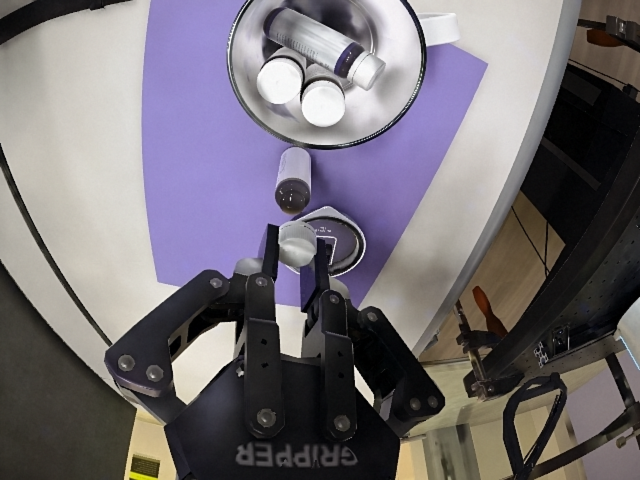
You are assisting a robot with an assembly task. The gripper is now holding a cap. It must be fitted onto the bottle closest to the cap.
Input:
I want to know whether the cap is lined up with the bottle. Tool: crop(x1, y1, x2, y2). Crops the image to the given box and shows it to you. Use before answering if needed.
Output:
crop(230, 150, 360, 280)
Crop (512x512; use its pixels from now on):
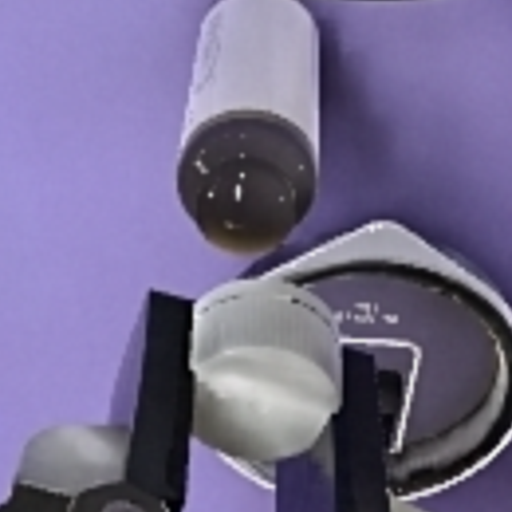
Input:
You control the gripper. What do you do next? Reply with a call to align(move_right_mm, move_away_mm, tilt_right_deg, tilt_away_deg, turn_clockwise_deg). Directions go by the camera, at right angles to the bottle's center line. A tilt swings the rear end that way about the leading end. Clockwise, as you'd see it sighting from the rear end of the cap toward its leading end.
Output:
align(-3.3, 4.7, 0, -1, 0)
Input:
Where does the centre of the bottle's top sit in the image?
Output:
(245, 216)
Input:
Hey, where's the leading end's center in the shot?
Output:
(260, 338)
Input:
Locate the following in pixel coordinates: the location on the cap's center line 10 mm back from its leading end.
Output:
(259, 389)
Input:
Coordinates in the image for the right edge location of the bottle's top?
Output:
(294, 219)
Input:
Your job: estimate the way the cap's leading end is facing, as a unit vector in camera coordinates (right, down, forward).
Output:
[-0.04, -0.68, 0.73]
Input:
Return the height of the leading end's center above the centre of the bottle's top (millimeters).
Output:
35
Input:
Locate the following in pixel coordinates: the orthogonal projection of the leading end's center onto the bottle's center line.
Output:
(235, 362)
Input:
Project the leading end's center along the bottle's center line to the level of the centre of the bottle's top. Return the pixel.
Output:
(266, 193)
